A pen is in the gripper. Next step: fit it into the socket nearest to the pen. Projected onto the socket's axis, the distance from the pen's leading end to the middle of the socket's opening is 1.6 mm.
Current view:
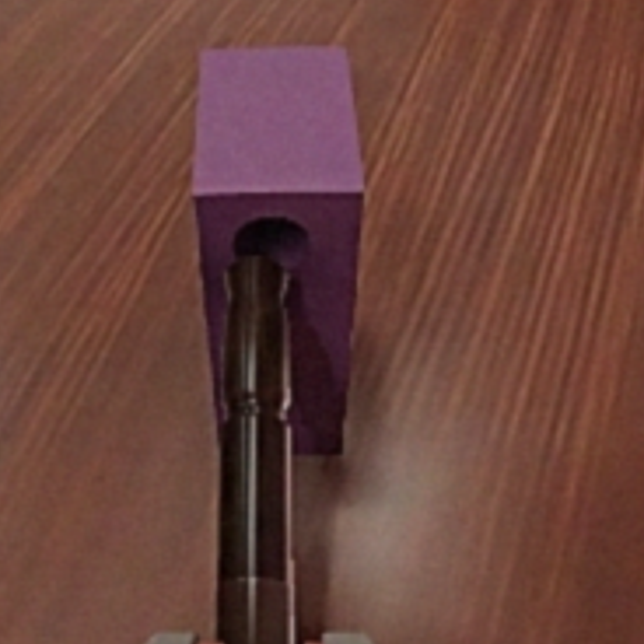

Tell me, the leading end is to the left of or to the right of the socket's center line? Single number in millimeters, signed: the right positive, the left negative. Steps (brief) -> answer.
Leading end at (256, 269), socket at (271, 244)
Gap along the axis ≈ 1.6 mm
Pushed straight in, it lands at (256, 261)
Its miss has a component of 15.9 px to the left
Scale that way ≈ 7.75 px/mm
Offset = 15.9 / 7.75 = 2.1 mm
Final answer: -2.1

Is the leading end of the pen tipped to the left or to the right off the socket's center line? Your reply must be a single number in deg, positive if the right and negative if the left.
+1

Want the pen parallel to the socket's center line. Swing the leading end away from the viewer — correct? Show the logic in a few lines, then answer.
If it were straight, the pen would be seen about 43° from end-on
It's seen about 57° from end-on
Its rear end leans 57 - 43 = 14° away from the viewer, so its leading end points toward the viewer
Final answer: yes

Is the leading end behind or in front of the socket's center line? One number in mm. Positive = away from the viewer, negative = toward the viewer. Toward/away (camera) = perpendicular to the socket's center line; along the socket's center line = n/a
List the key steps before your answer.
Leading end at (256, 269), socket at (271, 244)
Gap along the axis ≈ 1.6 mm
Pushed straight in, it lands at (256, 261)
Its miss has a component of 16.0 px away from the viewer
Scale that way ≈ 5.41 px/mm
Offset = 16.0 / 5.41 = 3.0 mm
Final answer: +3.0
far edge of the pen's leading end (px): (256, 285)
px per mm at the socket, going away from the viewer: 5.5
